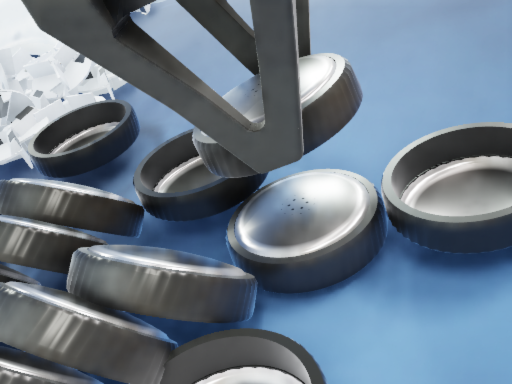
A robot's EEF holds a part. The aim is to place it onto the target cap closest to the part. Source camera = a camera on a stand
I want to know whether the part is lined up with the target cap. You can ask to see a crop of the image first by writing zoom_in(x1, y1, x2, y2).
zoom_in(110, 10, 380, 280)
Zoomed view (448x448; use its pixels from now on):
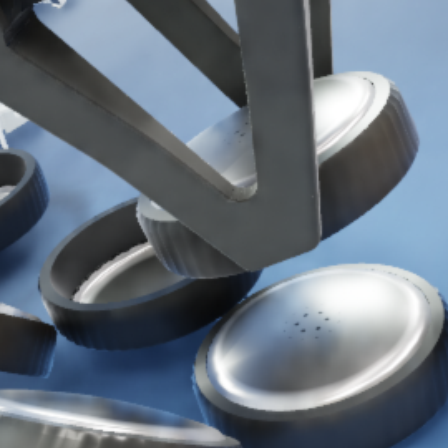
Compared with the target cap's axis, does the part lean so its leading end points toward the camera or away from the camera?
toward
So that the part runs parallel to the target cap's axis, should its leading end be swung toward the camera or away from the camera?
away
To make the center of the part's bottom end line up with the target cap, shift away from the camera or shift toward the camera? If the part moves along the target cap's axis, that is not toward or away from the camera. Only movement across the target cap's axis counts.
toward
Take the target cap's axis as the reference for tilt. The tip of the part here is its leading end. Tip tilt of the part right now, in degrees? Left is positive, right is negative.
-9°
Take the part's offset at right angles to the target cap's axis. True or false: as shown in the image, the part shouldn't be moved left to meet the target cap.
False
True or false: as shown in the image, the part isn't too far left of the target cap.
True
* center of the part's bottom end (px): [287, 196]
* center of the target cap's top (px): [311, 321]
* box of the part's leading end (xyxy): [161, 121, 421, 280]
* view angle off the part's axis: 69°
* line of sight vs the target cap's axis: 57°
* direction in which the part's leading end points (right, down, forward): [0.44, 0.80, 0.41]
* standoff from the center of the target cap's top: 28 mm
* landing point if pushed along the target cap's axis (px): [322, 307]
